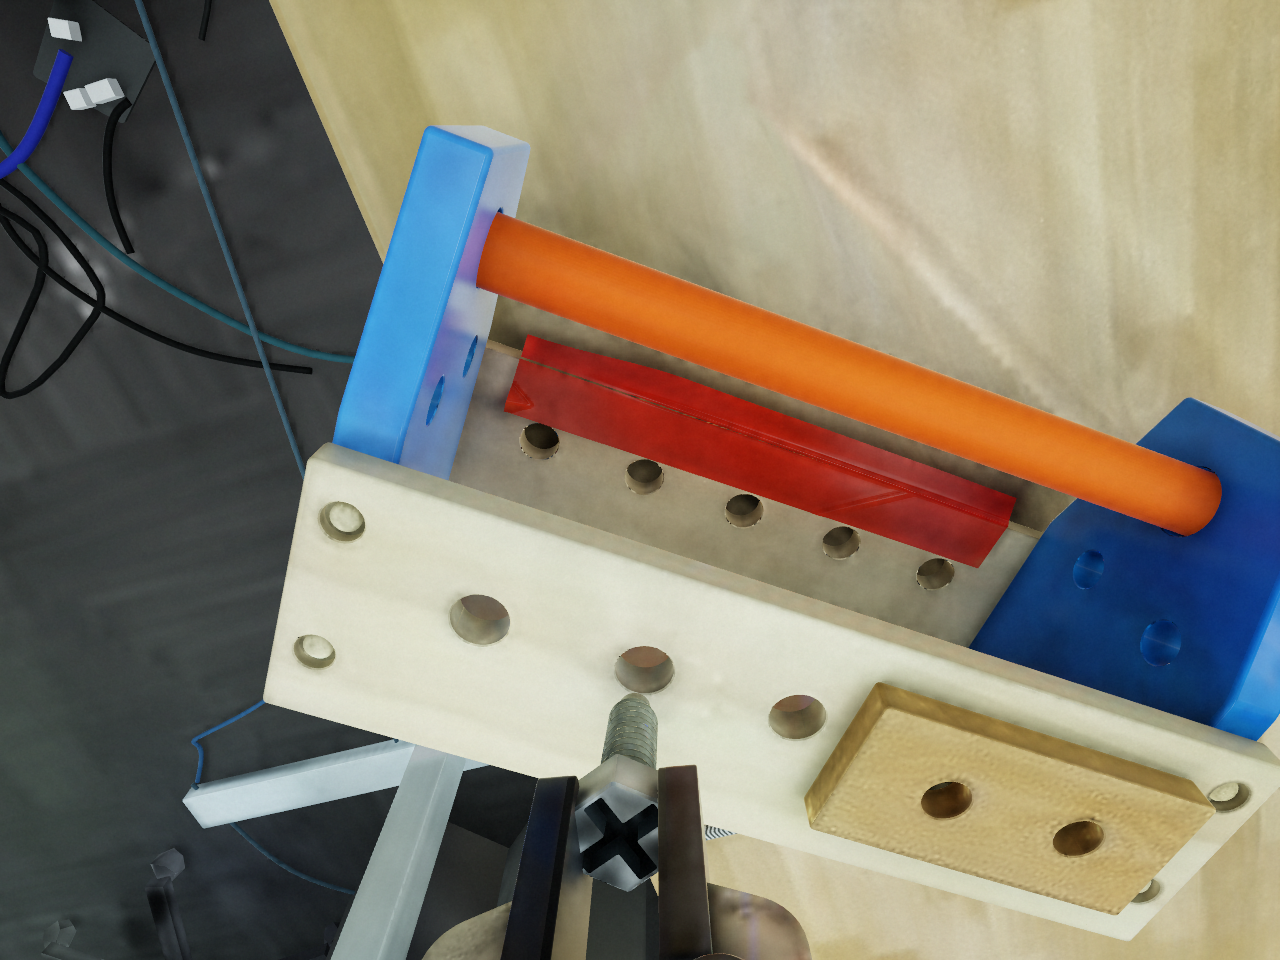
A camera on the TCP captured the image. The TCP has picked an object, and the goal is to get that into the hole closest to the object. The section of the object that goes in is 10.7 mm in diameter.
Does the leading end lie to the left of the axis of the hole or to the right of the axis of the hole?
left
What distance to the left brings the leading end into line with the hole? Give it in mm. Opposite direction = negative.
-2.0
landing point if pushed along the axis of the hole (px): [635, 685]
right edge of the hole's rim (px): [674, 671]
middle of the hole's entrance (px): [644, 670]
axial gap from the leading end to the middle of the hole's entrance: 7.6 mm
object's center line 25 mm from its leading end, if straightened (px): [631, 792]
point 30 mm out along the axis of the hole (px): [642, 766]
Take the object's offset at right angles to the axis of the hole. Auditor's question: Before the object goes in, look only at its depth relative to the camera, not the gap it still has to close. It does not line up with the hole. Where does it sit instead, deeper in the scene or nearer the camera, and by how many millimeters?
Deeper in the scene, 4.4 mm
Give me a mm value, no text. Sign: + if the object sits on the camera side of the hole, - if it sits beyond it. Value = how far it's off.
-4.4
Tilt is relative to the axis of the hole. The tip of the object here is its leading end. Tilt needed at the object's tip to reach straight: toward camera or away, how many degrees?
Toward, 17°
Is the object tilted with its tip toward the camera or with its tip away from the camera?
It's tilted 17° with its tip away from the camera.
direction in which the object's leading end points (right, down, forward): [0.04, -0.13, 0.99]
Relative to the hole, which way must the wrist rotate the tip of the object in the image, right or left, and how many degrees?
Left, 2 degrees
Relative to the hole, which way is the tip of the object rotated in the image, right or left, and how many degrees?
Right, 2 degrees
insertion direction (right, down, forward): [0.02, -0.42, 0.91]
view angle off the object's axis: 24°
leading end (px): [634, 706]
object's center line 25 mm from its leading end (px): [629, 760]
